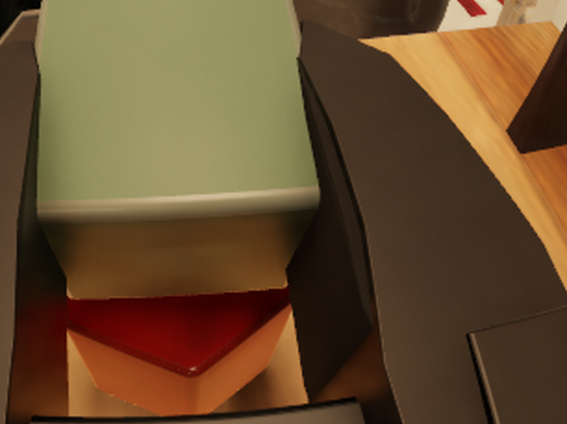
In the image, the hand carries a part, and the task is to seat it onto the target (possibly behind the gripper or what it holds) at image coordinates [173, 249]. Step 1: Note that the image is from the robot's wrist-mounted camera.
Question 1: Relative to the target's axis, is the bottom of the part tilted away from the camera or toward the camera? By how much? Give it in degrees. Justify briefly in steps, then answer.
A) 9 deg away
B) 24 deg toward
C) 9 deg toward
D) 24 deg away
Bottom at [173, 200]
20 mm back along its center line: [168, 124]
If it were straight, that would be at [167, 101]
The difference has a component of 20.7 px toward the camera
At about 6.36 px/mm, that's 20.7 / 6.36 = 3.3 mm
Its back end leans asin(3.3 / 20) = 9° that way, so its bottom points away from the camera
Answer: A
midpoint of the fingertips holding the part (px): [169, 106]
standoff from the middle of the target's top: 13.6 mm
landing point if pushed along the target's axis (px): [176, 247]
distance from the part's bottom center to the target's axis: 0.7 mm
